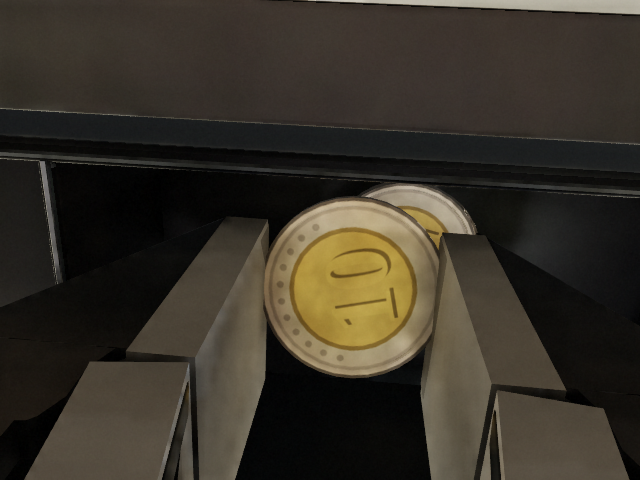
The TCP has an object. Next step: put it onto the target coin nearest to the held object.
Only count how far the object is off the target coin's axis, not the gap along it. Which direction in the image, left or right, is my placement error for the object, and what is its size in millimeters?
Left, 8.2 mm

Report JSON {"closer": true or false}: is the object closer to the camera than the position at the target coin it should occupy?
{"closer": true}

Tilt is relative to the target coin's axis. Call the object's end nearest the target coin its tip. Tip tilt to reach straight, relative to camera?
11° toward the camera.

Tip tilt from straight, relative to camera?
11° away from the camera.

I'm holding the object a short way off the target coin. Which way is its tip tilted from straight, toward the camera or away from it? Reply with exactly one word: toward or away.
away
